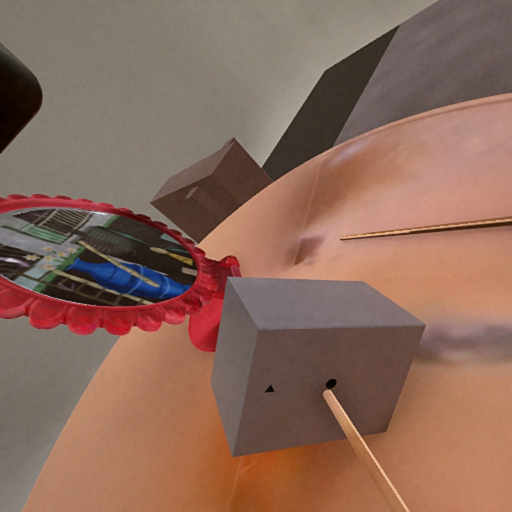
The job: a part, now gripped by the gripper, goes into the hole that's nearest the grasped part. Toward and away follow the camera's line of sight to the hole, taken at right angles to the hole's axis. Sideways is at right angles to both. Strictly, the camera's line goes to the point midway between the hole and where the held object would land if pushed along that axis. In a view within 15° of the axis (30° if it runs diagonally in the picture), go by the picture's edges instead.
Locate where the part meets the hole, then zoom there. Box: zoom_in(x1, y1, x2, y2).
zoom_in(270, 350, 370, 450)
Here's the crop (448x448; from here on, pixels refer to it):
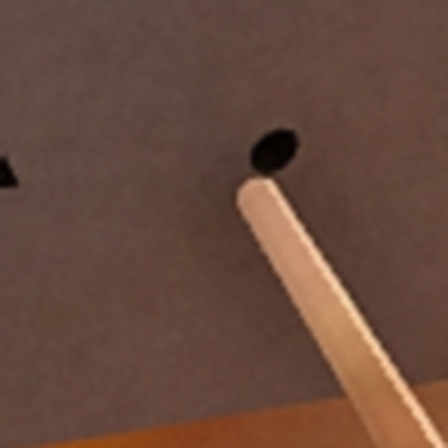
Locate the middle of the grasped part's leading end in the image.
(257, 197)
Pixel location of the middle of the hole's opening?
(274, 151)
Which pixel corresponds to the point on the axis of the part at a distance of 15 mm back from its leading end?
(326, 309)
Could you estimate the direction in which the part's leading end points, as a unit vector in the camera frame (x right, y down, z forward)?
[-0.17, -0.21, 0.96]
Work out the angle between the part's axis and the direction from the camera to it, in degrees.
40
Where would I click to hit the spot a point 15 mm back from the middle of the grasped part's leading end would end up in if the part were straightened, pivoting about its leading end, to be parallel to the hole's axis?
(349, 326)
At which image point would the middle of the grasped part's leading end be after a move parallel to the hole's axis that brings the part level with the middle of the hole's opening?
(248, 184)
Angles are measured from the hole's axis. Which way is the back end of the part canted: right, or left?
It's canted left.
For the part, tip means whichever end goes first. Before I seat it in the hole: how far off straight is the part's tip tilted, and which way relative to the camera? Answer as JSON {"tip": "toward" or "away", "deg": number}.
{"tip": "away", "deg": 12}
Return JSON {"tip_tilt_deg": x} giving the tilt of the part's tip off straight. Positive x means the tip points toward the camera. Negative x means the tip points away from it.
{"tip_tilt_deg": -12}
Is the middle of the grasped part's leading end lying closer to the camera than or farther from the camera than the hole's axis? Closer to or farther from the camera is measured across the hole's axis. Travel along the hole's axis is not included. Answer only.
farther
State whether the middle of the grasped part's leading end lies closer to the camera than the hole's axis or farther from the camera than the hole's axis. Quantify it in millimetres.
1 mm farther
